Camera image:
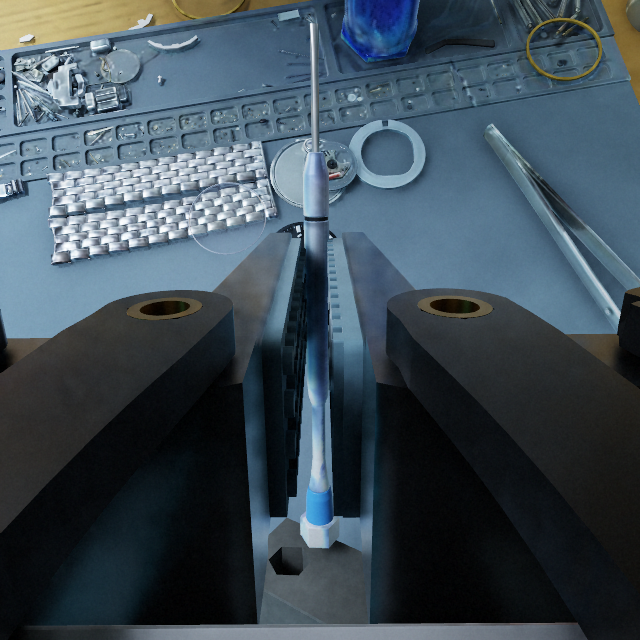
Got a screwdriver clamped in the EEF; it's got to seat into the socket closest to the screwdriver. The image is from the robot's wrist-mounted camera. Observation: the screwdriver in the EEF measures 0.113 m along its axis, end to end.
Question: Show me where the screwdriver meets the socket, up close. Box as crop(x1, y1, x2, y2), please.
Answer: crop(190, 370, 420, 600)
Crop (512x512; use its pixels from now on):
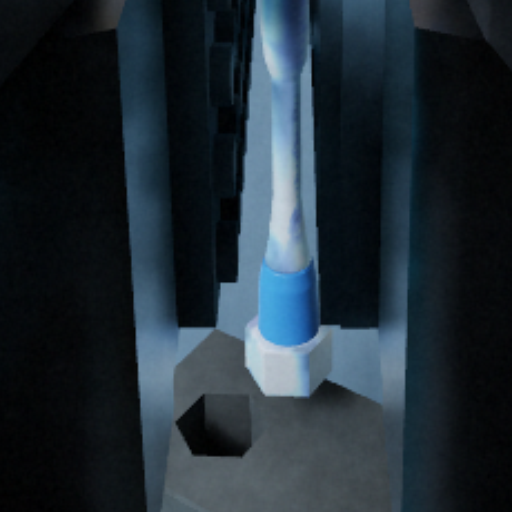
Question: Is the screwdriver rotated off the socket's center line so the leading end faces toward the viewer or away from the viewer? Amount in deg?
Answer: 1° toward
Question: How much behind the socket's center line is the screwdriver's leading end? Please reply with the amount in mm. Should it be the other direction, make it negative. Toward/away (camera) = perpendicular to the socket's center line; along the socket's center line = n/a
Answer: 2.5
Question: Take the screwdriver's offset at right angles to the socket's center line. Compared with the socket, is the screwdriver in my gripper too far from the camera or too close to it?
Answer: It's too far from the camera.
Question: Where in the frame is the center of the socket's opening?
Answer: (222,424)
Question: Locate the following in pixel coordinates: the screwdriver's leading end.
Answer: (289,370)
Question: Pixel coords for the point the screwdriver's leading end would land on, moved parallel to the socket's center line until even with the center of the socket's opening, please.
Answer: (290,403)
